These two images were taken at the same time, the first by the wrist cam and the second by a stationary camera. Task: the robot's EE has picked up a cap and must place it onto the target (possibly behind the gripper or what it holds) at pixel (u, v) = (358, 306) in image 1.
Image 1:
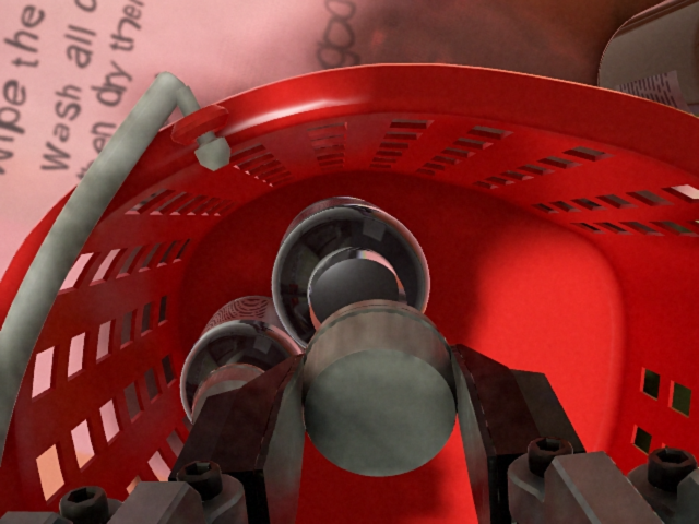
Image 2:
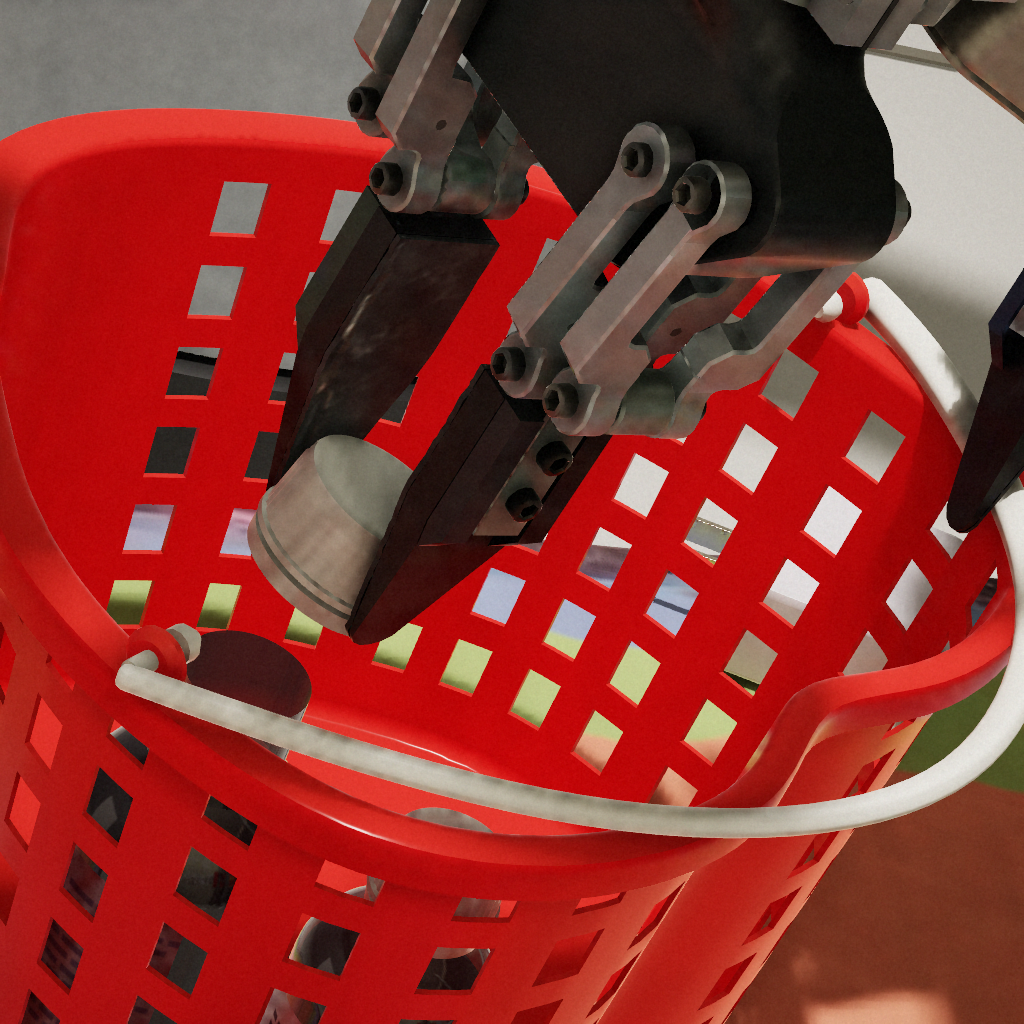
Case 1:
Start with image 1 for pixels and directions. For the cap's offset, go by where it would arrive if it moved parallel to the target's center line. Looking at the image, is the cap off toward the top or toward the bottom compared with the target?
It's off toward the bottom of the image.

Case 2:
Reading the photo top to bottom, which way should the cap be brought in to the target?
Toward the top

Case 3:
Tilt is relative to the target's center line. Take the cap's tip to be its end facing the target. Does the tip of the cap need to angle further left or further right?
Further left

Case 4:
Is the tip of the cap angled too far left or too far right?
Too far right

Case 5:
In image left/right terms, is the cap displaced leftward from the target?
No

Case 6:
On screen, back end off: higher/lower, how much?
Lower, 17°

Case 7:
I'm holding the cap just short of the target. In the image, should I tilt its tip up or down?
Down
